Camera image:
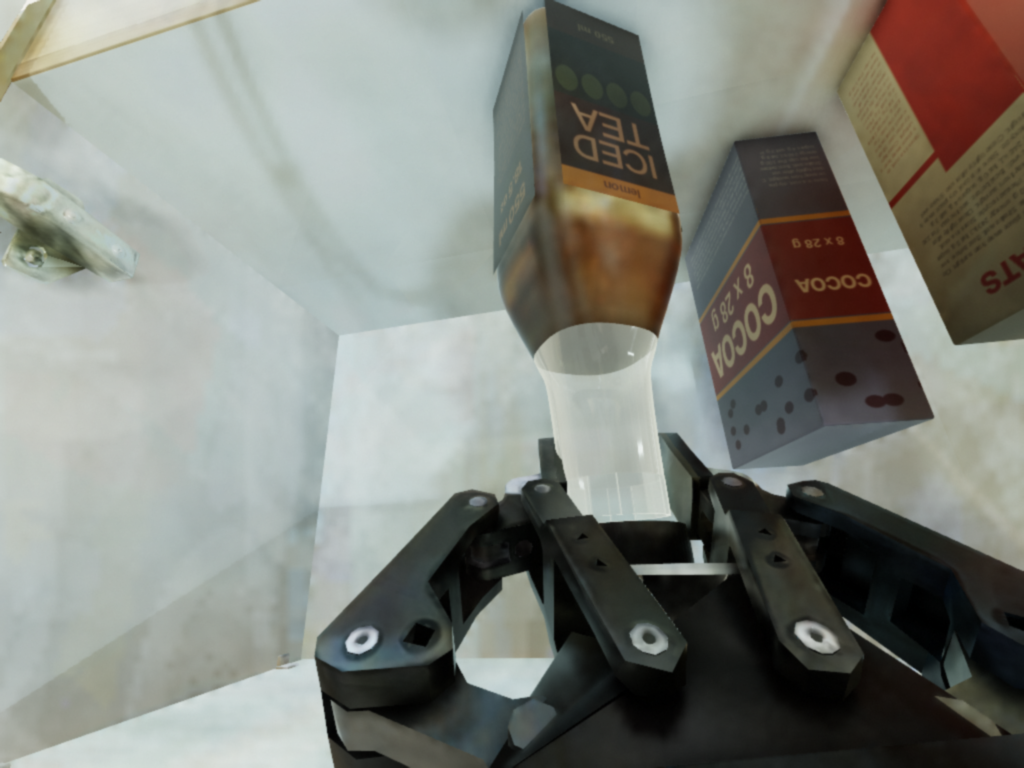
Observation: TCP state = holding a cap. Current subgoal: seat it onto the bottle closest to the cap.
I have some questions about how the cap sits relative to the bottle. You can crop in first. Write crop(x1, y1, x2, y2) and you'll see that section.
crop(500, 450, 720, 670)
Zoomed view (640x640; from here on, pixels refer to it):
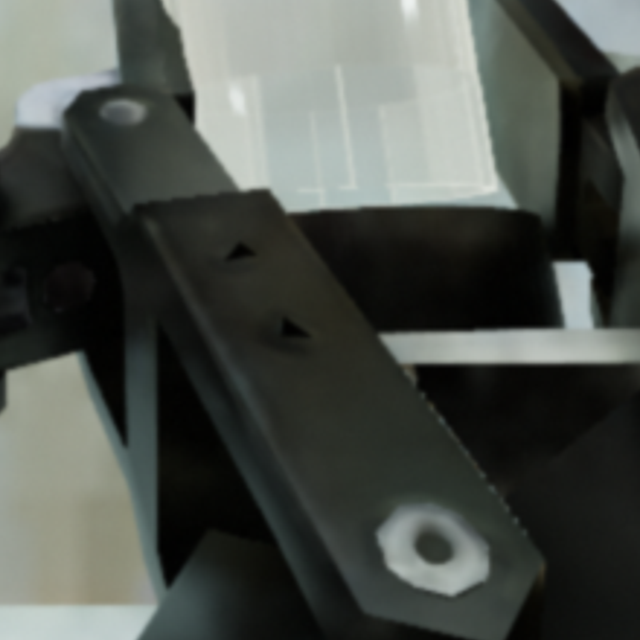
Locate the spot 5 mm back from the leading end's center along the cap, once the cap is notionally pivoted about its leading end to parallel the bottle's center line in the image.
(360, 277)
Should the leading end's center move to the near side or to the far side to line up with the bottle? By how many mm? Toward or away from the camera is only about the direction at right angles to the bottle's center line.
Can't tell exactly from this view: probably between 16.0 mm to the near side and 7.0 mm to the far side. I'd look again from closer, or from another side.
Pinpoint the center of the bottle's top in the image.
(336, 200)
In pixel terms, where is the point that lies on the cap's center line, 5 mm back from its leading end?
(360, 277)
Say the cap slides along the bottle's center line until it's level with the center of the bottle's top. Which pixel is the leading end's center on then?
(351, 200)
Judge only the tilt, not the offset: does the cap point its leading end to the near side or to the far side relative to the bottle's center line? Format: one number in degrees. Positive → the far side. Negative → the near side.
4
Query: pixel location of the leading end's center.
(354, 230)
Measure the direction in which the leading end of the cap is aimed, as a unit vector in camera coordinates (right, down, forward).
[-0.02, -0.90, 0.43]
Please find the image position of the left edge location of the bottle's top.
(180, 209)
